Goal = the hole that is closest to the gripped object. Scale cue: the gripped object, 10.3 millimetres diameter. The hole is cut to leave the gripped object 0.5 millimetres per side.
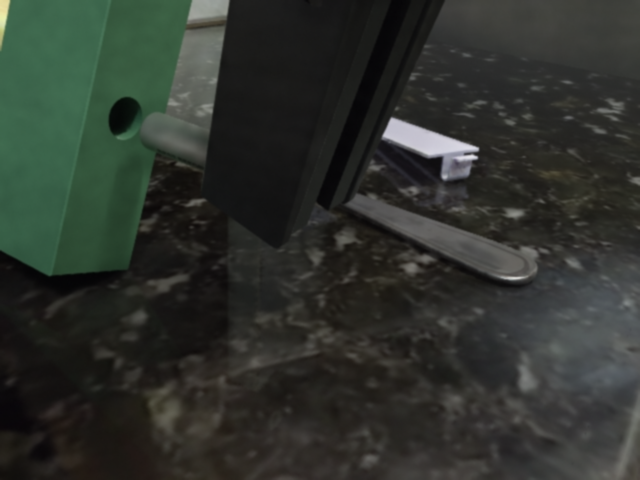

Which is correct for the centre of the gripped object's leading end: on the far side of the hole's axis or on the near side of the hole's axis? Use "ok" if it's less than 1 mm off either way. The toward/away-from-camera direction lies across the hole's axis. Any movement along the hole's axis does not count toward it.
Far side

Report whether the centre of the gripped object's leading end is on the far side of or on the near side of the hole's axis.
Far side

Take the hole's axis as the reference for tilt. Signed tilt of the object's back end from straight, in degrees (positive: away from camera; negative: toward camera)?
+3°

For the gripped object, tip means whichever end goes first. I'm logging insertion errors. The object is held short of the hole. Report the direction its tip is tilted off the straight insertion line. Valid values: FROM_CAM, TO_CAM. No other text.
TO_CAM

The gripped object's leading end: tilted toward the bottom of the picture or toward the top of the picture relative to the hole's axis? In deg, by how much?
Up, 2 degrees
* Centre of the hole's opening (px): x=125, y=118
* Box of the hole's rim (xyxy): [108, 97, 142, 139]
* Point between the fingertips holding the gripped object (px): x=285, y=186
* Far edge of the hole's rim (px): x=141, y=123
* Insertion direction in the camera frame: [-0.85, -0.32, 0.42]
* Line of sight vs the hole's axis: 44 degrees
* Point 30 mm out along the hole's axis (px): x=213, y=146
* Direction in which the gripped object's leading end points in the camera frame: [-0.86, -0.35, 0.38]
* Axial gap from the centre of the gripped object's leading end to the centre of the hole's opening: 5.0 mm
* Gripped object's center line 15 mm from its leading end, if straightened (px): x=194, y=143
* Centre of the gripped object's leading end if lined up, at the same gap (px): x=139, y=122
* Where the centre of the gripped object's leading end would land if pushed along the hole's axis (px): x=138, y=125
